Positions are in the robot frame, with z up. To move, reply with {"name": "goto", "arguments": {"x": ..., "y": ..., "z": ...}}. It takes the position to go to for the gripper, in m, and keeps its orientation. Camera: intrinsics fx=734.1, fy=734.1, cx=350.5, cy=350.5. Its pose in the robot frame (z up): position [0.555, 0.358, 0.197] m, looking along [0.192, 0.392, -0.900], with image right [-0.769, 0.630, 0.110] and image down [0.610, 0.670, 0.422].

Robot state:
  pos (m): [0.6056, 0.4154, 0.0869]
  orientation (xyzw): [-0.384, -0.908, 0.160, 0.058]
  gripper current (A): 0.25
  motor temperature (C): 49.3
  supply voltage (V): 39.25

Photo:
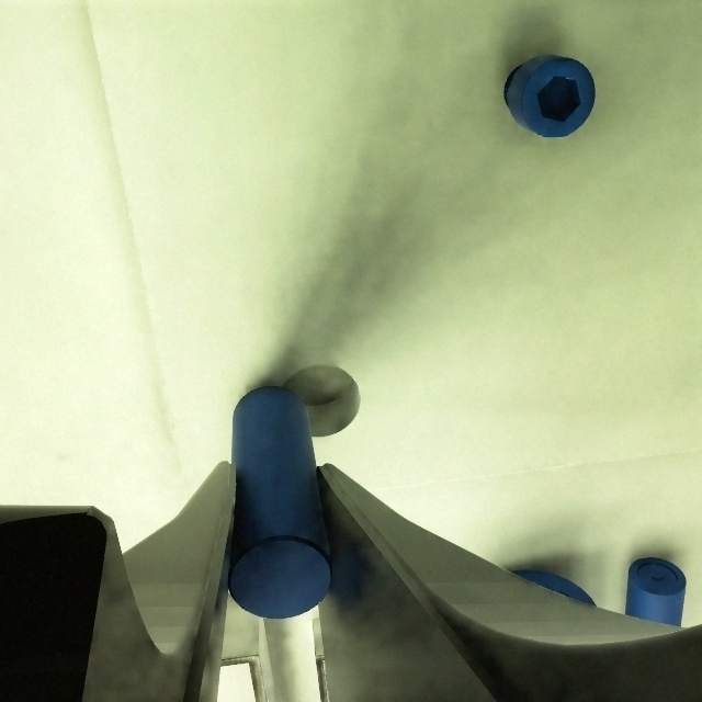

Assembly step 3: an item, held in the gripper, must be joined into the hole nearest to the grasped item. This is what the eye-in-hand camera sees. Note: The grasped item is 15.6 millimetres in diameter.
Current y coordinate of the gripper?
0.4154 m
